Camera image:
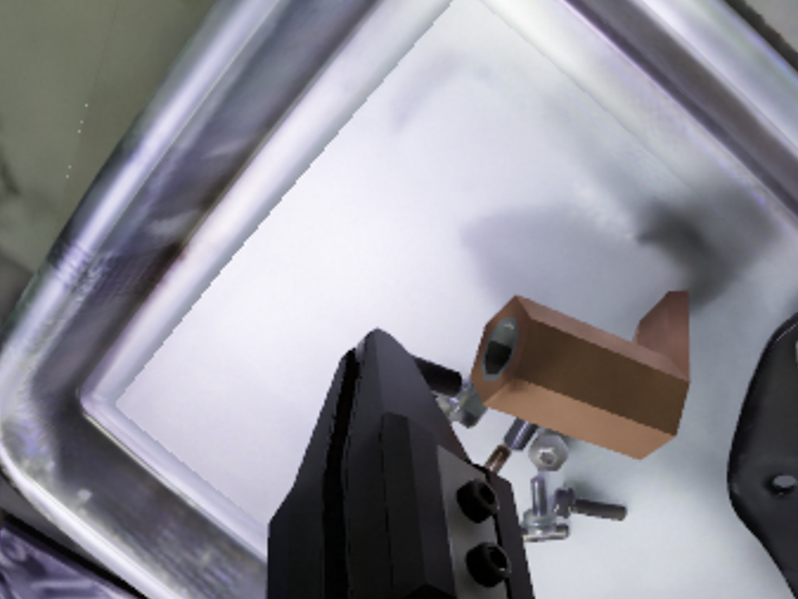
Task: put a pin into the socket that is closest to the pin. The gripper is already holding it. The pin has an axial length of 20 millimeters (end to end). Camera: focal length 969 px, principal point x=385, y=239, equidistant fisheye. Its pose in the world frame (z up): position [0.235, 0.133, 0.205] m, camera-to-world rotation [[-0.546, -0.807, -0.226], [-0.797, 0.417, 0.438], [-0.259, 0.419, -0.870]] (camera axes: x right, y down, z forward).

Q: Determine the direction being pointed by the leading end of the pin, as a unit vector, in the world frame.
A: [-0.84, -0.27, -0.48]
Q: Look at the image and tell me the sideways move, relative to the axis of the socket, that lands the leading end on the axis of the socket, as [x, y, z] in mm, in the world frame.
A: [4.6, -8.3, -1.1]
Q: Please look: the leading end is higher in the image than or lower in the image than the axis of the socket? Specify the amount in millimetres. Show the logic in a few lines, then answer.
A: Leading end at x=454, y=385, socket at x=499, y=349
Gap along the axis ≈ 3.2 mm
Pushed straight in, it lands at x=471, y=391
Its miss has a component of 49.3 px toward the bottom of the picture
Scale that way ≈ 5.87 px/mm
Offset = 49.3 / 5.87 = 8.4 mm
Final answer: Lower, 8.4 mm
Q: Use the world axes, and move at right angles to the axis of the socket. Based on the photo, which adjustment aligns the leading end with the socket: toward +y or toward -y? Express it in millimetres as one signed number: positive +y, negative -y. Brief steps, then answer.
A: Move toward the bottom of the picture ≈ -8.4 mm, along [-0.53, 0.63, 0.56]
Move away from the viewer ≈ -4.7 mm, along [-0.03, 0.65, -0.76]
y: -8.4 × 0.63 + -4.7 × 0.65 = -8.3 mm
Final answer: -8.3
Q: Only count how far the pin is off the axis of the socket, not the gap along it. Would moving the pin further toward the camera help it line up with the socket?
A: Yes
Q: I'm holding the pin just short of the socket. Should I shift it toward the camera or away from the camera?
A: I should shift it toward the camera.
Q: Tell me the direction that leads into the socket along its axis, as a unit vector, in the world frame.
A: [-0.85, -0.42, -0.32]
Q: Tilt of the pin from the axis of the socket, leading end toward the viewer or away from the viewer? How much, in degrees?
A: Away, 13°
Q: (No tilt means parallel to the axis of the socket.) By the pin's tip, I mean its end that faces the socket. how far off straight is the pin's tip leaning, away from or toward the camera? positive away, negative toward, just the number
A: +13°
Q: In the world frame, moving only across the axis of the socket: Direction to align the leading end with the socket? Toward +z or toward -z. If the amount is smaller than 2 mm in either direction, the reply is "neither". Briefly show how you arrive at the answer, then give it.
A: Move toward the bottom of the picture ≈ -8.4 mm, along [-0.53, 0.63, 0.56]
Move away from the viewer ≈ -4.7 mm, along [-0.03, 0.65, -0.76]
z: -8.4 × 0.56 + -4.7 × -0.76 = -1.1 mm
Final answer: neither
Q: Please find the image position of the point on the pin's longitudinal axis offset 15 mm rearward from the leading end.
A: x=385, y=359
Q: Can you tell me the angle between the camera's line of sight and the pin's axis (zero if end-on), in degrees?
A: 54°
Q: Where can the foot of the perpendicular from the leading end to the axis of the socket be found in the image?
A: x=483, y=342
